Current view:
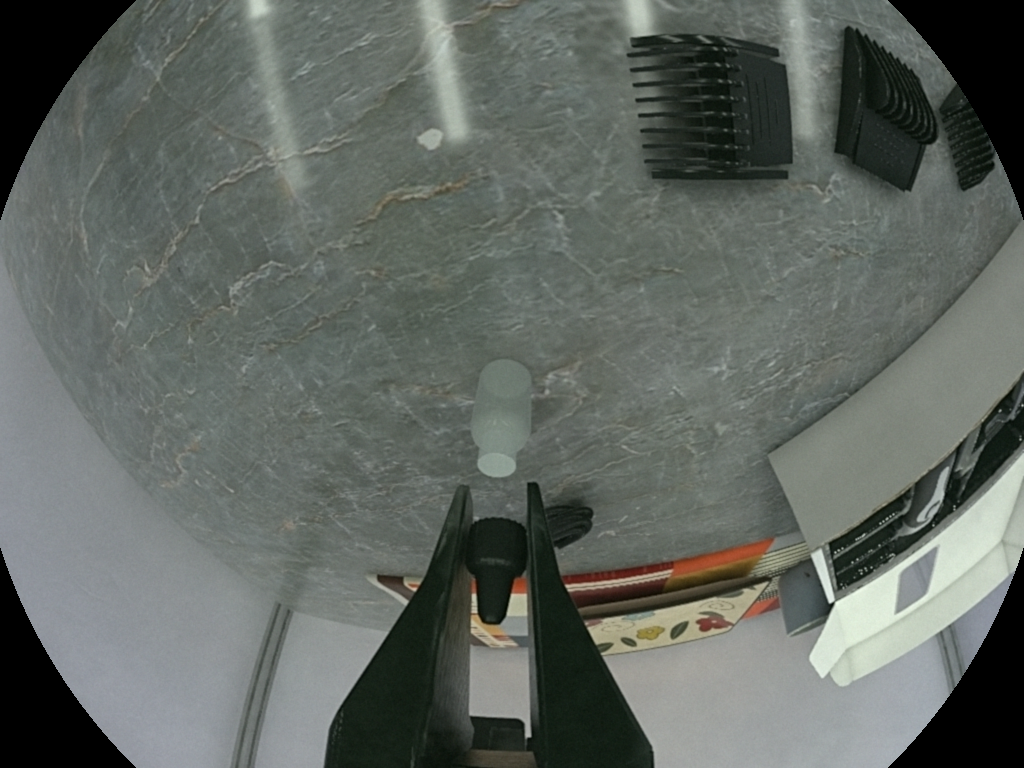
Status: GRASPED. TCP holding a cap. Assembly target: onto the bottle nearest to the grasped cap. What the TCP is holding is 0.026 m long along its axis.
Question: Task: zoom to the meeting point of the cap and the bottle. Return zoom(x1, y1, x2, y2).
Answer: zoom(400, 390, 640, 630)
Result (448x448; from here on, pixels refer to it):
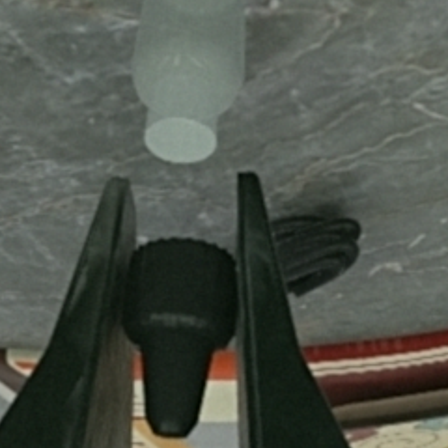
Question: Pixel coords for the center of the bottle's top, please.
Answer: (180, 141)
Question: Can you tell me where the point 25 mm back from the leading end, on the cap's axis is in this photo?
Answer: (170, 431)
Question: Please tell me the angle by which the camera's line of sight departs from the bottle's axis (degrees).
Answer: 51°
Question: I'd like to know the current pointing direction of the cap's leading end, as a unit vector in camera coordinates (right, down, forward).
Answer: [0.05, -0.63, 0.77]
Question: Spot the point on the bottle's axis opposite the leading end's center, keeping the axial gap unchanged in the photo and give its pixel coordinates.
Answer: (168, 262)
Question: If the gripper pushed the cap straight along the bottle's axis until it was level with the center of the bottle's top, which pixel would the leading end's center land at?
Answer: (193, 141)
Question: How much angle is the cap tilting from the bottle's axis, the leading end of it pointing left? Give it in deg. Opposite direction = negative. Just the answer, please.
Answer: 0
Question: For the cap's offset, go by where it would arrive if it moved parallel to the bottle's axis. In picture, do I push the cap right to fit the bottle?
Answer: No
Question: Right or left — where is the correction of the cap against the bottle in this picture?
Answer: Left
